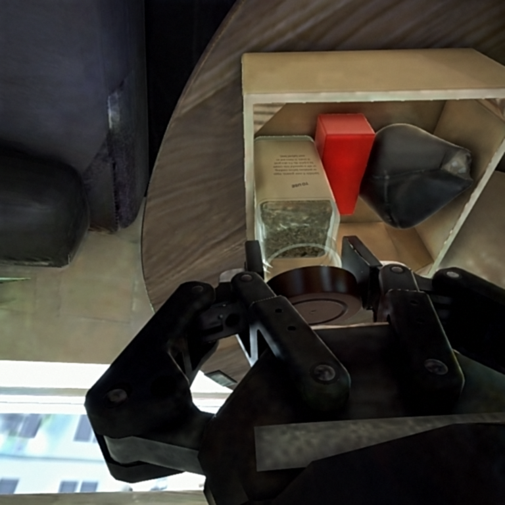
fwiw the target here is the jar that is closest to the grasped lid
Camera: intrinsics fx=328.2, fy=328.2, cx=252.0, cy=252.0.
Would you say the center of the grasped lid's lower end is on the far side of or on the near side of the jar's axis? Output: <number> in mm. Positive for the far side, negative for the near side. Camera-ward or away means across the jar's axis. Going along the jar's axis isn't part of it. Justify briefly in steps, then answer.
Leading end at x=308, y=288, jar at x=301, y=271
Gap along the axis ≈ 8.8 mm
Pushed straight on, it lands at x=305, y=274
Its miss has a component of 3.6 px to the far side
Scale that way ≈ 1.32 px/mm
Offset = 3.6 / 1.32 = 2.7 mm
Final answer: 2.7

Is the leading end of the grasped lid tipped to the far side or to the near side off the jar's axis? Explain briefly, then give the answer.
If it were straight, the grasped lid would be seen about 53° from end-on
It's seen about 65° from end-on
Its rear end leans 65 - 53 = 12° to the far side, so its leading end points to the near side
Final answer: near side

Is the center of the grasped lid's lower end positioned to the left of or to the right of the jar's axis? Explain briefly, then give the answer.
Leading end at x=308, y=288, jar at x=301, y=271
Gap along the axis ≈ 8.8 mm
Pushed straight on, it lands at x=305, y=274
Its miss has a component of 3.1 px right
Scale that way ≈ 2.07 px/mm
Offset = 3.1 / 2.07 = 1.5 mm
Final answer: right
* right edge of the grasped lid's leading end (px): x=356, y=281
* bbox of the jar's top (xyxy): [263, 243, 341, 295]
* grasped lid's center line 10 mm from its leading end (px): x=311, y=308
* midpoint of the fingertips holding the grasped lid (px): x=299, y=252
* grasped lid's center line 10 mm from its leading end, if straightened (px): x=311, y=306
